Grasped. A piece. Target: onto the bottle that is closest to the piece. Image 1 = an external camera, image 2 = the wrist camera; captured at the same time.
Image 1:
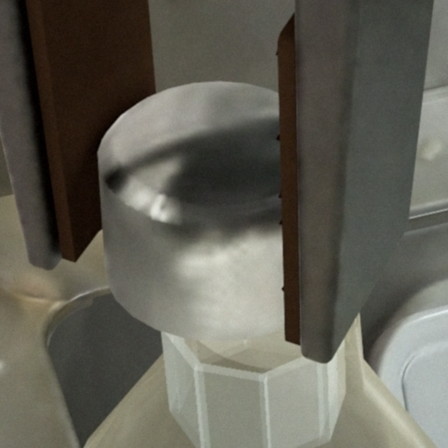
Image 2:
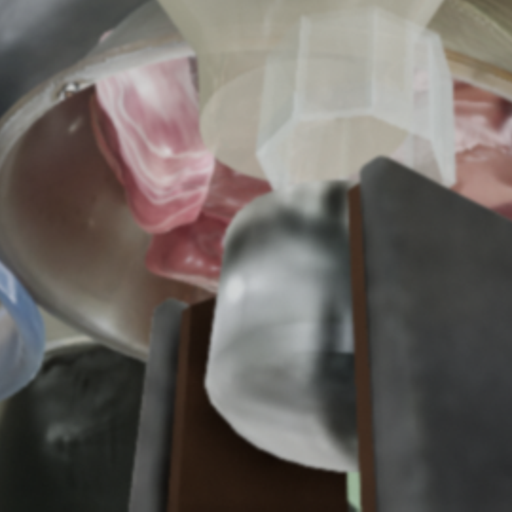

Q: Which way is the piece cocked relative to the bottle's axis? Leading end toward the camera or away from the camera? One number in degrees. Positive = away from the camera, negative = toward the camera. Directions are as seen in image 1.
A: -1

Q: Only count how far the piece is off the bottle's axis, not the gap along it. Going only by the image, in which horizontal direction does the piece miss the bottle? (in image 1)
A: Leftward

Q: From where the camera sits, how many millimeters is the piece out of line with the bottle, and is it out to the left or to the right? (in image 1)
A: 4.1 mm, to the left

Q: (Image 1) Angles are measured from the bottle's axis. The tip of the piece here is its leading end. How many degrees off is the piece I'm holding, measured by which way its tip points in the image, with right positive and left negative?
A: -2°

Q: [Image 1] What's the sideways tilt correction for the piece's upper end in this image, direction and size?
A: Left, 2°

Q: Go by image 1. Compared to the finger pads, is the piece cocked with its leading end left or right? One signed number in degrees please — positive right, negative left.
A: 0
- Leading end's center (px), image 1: [218, 262]
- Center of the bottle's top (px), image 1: [252, 316]
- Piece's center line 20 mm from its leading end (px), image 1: [216, 140]
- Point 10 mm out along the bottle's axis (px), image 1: [249, 260]
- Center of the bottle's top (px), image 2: [355, 169]
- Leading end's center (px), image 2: [347, 258]
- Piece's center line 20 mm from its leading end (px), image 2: [340, 415]
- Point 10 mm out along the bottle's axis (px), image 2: [352, 238]
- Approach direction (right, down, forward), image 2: [0.14, -0.69, 0.71]
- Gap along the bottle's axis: 10.1 mm
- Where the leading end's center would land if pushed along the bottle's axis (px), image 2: [350, 188]
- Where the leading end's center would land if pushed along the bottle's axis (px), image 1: [221, 319]

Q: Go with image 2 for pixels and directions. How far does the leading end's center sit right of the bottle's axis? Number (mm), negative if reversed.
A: -0.5
